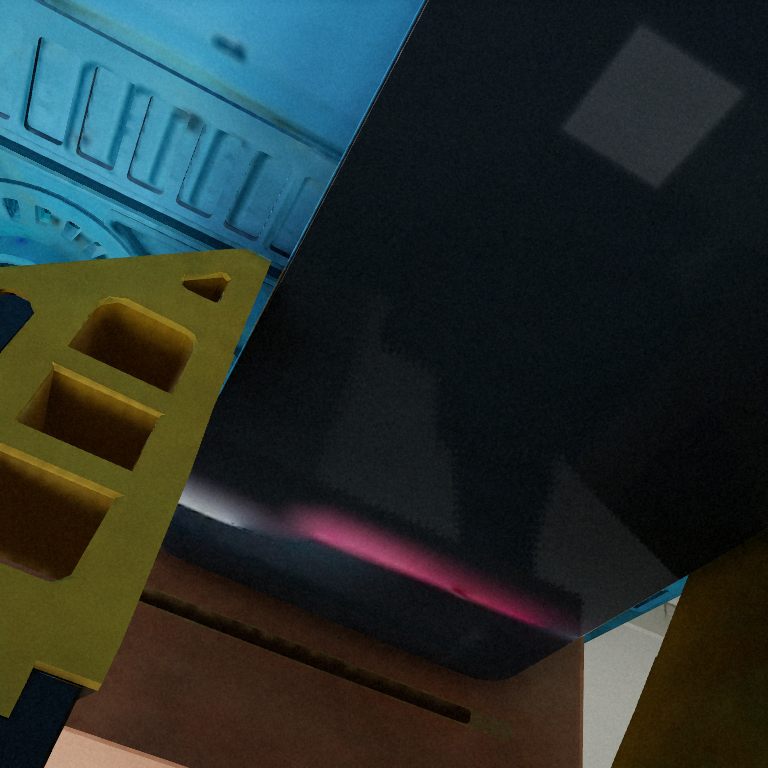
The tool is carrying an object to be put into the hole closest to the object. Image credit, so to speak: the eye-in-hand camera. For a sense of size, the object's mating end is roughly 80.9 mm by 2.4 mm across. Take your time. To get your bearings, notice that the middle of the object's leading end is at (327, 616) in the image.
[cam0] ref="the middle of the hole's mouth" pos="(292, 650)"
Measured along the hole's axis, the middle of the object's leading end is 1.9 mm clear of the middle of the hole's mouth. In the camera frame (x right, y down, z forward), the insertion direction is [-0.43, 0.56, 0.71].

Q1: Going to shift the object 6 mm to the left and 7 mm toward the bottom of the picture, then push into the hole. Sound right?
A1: Yes. It's already straight, so go ahead.
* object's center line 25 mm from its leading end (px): (379, 565)
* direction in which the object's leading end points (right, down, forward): [-0.43, 0.57, 0.70]
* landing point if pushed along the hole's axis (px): (323, 619)
